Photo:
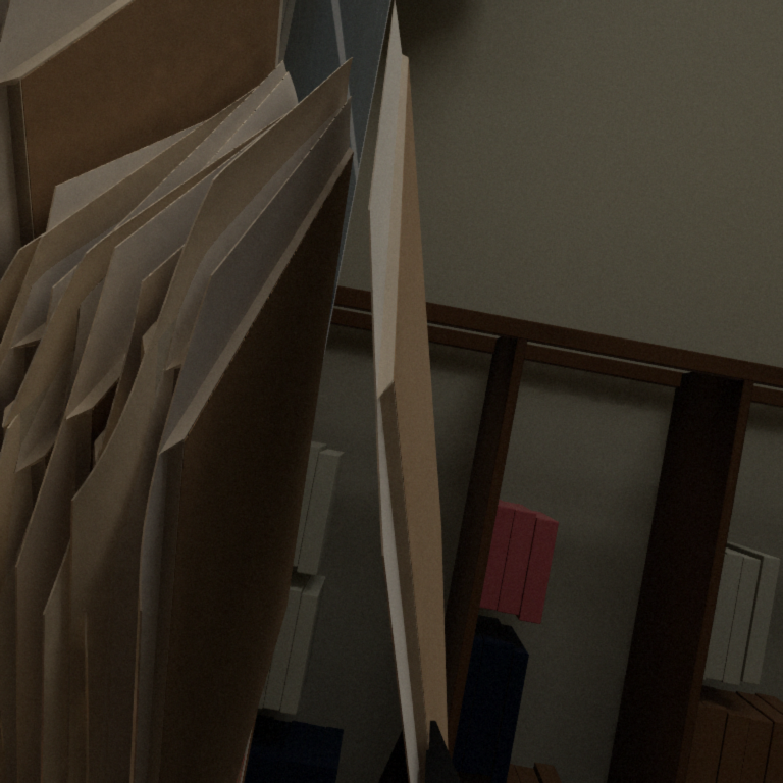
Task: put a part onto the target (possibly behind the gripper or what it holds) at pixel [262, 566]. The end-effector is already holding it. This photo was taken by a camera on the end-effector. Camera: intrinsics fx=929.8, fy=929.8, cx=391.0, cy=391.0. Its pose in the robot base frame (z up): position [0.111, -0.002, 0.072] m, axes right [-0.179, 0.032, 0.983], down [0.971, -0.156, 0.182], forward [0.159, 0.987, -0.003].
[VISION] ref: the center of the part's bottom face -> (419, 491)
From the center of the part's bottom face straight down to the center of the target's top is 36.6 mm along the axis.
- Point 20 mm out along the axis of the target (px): (337, 580)
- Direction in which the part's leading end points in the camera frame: [-1.00, 0.06, 0.07]
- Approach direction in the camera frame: [-0.98, -0.18, 0.00]
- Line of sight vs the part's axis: 88°
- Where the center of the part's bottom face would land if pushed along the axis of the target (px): (281, 466)
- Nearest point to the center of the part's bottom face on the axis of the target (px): (400, 591)

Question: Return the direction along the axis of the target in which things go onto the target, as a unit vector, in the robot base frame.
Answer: [0.00, 0.00, -1.00]

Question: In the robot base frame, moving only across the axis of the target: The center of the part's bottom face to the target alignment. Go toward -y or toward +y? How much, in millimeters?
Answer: -y, 5.2 mm

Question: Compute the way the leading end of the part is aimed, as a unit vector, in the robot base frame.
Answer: [0.24, 0.02, -0.97]

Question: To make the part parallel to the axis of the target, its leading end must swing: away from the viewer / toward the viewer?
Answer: Toward

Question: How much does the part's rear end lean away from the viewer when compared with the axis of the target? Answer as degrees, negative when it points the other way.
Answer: -6

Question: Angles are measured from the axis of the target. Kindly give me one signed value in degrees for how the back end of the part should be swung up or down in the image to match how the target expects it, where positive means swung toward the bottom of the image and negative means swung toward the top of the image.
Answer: +13°

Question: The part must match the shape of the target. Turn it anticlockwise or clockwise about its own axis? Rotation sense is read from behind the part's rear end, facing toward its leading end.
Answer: Clockwise

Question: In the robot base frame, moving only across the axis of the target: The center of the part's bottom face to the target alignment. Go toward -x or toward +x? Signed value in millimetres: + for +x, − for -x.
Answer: 25.8
